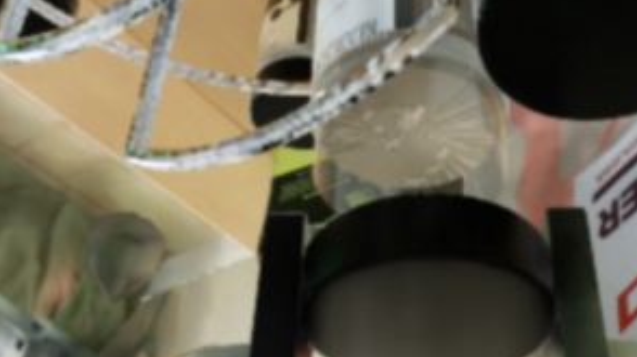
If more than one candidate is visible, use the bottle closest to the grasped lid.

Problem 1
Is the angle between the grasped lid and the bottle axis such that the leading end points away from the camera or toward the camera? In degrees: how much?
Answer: away, 0.5°
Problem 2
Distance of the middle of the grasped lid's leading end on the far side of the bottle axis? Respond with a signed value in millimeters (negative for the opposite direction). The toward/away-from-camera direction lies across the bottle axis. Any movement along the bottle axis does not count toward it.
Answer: -2.9
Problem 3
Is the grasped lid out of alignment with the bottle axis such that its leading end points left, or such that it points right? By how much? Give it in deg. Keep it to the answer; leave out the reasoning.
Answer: right, 0.2°
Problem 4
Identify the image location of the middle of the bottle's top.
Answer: (409, 133)
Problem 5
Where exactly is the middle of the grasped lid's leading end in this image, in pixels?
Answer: (426, 269)
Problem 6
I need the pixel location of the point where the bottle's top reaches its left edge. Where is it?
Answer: (322, 135)
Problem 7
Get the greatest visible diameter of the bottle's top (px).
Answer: 175 px
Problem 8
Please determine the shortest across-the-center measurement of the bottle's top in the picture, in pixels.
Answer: 120 px
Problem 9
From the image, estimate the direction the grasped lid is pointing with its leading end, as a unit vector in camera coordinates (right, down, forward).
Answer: [-0.01, -0.80, 0.60]
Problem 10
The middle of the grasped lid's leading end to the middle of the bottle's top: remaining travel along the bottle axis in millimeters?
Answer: 36.7 mm
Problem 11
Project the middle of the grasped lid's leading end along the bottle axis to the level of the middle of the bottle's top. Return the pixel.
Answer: (422, 123)
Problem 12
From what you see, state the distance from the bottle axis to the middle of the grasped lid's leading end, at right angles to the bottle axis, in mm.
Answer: 4.0 mm
